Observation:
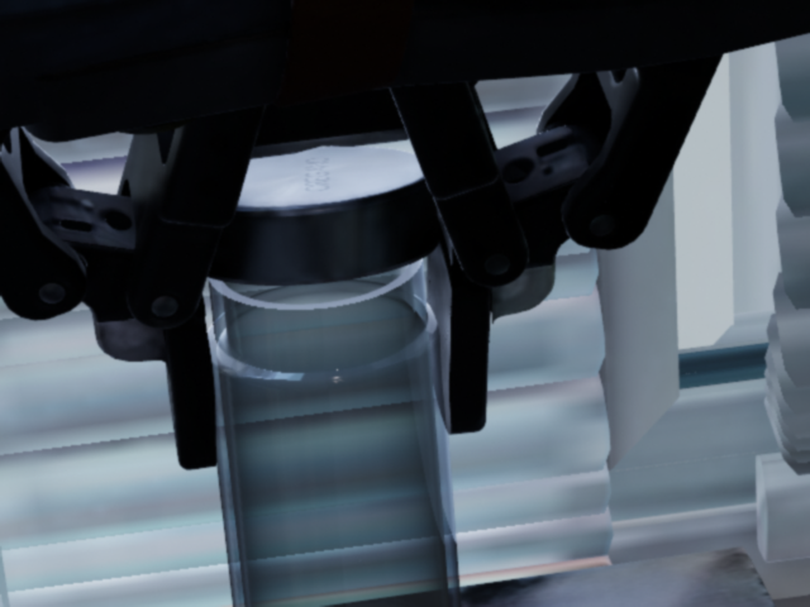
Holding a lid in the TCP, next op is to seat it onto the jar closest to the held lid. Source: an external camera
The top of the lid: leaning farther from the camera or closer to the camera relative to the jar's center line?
Farther
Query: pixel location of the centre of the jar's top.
(315, 263)
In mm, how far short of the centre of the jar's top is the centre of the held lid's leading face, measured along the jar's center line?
4.0 mm
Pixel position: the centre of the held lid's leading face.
(314, 250)
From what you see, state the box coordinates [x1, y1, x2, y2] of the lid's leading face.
[188, 217, 440, 286]
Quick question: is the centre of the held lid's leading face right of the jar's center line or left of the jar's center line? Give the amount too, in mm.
Right, 0.1 mm
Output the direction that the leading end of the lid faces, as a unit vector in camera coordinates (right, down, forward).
[0.08, 0.96, 0.28]
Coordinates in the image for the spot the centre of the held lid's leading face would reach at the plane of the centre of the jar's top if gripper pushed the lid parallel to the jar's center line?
(316, 271)
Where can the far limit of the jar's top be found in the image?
(311, 220)
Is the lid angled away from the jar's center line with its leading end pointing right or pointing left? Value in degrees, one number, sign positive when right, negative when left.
0
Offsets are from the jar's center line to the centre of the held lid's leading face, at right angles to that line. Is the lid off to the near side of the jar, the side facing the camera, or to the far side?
near
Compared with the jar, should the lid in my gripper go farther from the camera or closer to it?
It should go farther from the camera.
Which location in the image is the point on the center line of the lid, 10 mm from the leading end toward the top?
(309, 195)
